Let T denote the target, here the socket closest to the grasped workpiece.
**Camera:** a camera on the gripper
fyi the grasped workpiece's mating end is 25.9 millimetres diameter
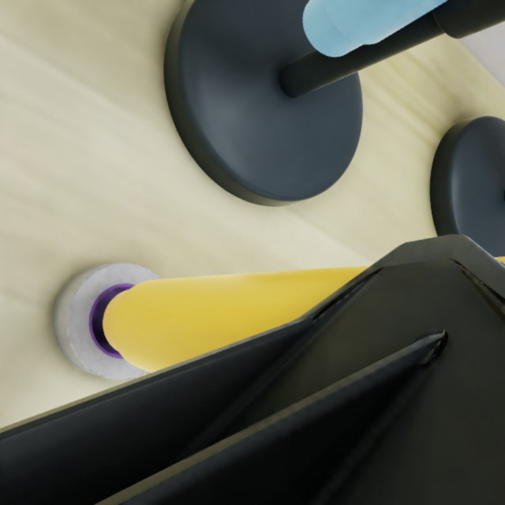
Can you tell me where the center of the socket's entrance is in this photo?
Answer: [125, 320]
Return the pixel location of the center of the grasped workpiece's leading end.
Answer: [134, 321]
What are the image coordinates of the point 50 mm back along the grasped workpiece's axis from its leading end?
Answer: [197, 330]
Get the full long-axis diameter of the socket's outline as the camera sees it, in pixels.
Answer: 70 px
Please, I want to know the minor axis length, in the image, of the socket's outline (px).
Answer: 64 px
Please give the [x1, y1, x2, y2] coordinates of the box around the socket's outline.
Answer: [91, 286, 156, 355]
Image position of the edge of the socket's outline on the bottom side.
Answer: [121, 355]
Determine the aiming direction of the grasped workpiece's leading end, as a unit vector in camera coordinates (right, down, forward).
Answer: [-0.54, 0.05, 0.84]
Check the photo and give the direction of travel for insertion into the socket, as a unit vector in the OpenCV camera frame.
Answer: [-0.58, 0.06, 0.81]
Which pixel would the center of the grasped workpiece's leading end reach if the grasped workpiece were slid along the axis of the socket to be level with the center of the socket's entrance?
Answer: [120, 320]
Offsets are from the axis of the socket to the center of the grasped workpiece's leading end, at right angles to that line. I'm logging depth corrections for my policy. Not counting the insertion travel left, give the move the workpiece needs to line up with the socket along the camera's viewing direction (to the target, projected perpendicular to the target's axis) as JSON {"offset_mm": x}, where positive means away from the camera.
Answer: {"offset_mm": 2}
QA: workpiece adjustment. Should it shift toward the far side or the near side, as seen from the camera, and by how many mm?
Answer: Far side, 2 mm
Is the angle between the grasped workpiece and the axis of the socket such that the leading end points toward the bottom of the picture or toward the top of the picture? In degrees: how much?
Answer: up, 1 degree
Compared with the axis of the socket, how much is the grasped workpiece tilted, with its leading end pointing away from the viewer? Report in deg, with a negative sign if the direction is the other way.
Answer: 3
